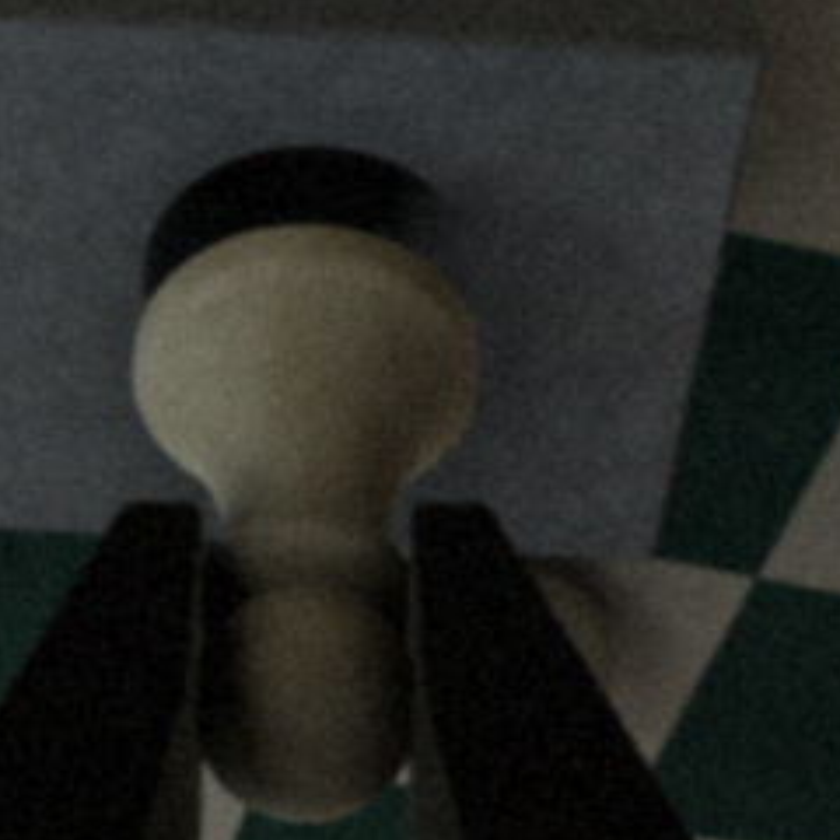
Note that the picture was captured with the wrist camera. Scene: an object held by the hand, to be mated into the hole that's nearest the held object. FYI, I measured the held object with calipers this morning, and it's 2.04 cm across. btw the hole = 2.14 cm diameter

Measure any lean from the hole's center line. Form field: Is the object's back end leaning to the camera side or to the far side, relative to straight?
The back end leans 2° to the far side.

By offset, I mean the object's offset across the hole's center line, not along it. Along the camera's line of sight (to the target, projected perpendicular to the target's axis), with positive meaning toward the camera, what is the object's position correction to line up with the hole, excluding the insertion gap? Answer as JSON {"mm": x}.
{"mm": -3}

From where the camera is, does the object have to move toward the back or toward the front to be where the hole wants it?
back

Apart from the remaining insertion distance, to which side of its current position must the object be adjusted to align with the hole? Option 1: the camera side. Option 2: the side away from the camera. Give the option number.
2
